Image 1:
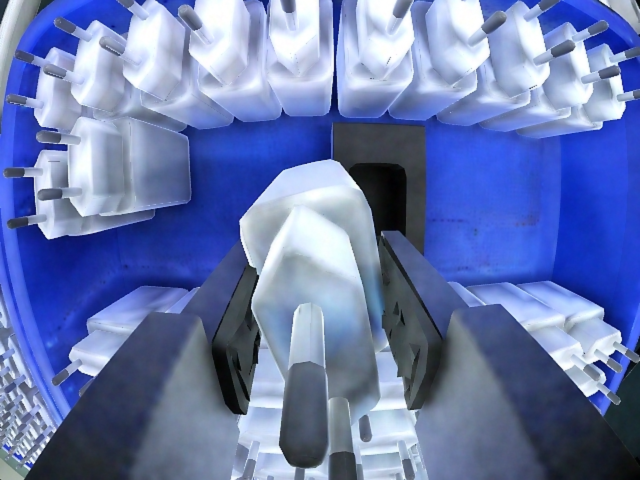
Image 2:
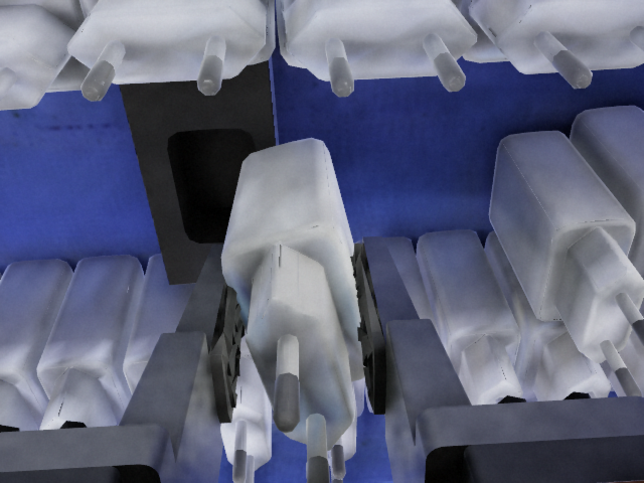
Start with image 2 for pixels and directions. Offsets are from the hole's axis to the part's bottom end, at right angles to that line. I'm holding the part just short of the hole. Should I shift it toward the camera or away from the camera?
I should shift it away from the camera.
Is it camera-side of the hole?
Yes.
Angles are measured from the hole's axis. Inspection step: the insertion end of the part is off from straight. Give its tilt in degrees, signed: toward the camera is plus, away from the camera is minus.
-10°
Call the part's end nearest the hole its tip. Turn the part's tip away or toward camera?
toward
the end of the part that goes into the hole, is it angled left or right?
right
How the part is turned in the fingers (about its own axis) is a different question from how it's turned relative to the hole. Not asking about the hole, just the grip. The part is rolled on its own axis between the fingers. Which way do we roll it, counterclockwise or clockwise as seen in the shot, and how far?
Clockwise, 12°
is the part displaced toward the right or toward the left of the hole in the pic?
toward the right
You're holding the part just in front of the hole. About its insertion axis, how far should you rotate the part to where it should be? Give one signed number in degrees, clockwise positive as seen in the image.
+12°
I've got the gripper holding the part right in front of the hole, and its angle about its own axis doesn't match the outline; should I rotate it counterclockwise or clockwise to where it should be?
Rotate it 12° clockwise.
